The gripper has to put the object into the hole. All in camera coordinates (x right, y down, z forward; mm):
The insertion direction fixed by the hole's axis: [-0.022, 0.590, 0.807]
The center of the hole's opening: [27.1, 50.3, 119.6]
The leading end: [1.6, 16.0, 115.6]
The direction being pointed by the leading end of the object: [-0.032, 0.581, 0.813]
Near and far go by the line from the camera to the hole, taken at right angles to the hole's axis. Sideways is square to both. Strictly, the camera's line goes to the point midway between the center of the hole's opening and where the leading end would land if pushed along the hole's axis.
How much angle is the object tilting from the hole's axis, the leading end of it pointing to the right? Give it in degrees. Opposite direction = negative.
-1
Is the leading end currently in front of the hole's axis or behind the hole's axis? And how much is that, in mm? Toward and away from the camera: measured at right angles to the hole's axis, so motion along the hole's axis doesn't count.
14.0 mm behind
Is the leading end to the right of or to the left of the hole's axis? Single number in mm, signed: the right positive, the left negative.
-33.5
